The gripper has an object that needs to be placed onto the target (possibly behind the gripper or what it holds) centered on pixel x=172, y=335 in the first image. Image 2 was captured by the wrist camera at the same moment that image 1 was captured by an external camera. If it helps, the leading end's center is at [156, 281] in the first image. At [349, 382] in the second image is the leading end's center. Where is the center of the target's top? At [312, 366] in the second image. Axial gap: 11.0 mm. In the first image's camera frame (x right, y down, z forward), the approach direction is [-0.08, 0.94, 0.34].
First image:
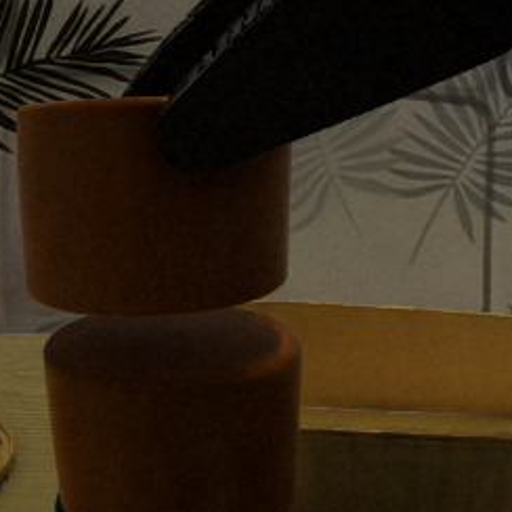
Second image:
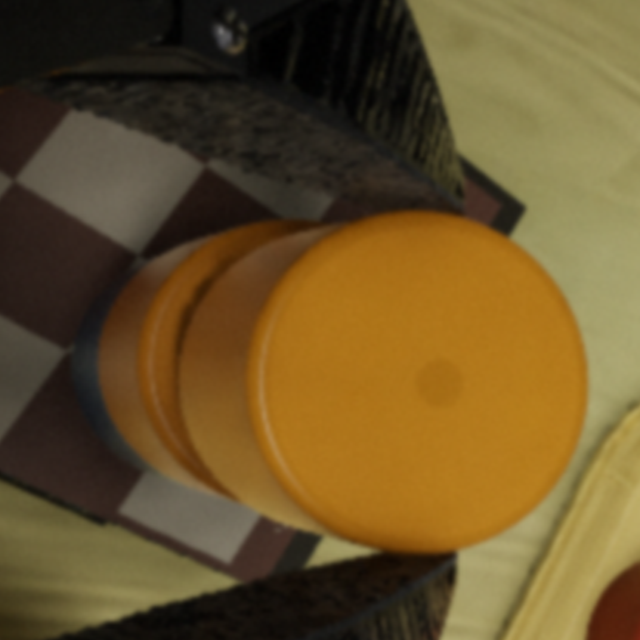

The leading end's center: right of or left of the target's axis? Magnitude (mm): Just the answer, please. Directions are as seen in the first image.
Left, 3.1 mm
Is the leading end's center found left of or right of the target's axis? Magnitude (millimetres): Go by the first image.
Left, 3.1 mm
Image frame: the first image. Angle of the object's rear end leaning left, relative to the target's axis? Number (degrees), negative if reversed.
1
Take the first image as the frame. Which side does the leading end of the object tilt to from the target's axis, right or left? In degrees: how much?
Right, 1 deg
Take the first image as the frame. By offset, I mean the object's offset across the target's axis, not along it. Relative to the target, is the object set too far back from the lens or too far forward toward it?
Too far back from the lens, 1.9 mm.
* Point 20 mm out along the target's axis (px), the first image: [172, 239]
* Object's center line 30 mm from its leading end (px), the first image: [154, 133]
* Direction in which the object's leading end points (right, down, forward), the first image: [-0.06, 0.93, 0.36]
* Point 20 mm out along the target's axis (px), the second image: [351, 367]
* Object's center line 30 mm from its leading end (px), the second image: [421, 383]
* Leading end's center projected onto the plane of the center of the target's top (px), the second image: [327, 381]
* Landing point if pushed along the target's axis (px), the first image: [157, 332]
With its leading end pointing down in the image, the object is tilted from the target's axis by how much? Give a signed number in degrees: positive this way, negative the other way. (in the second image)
0
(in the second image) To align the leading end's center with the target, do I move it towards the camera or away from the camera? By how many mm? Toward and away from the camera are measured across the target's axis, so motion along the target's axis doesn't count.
Towards, 2.6 mm
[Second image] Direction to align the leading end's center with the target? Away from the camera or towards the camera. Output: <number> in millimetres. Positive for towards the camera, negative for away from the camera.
2.6
